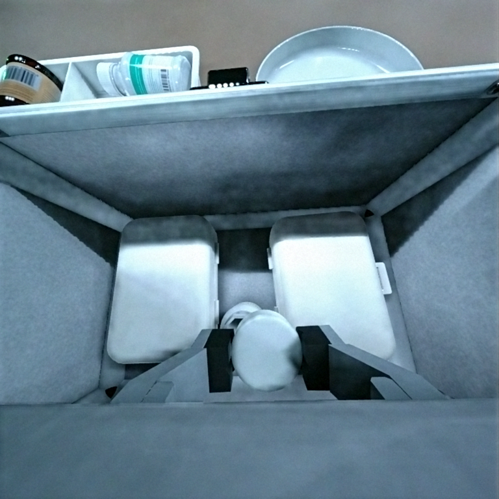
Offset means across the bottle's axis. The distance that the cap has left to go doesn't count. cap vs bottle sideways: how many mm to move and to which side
13.0 mm, left
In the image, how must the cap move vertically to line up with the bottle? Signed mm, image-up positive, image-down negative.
-1.9 mm
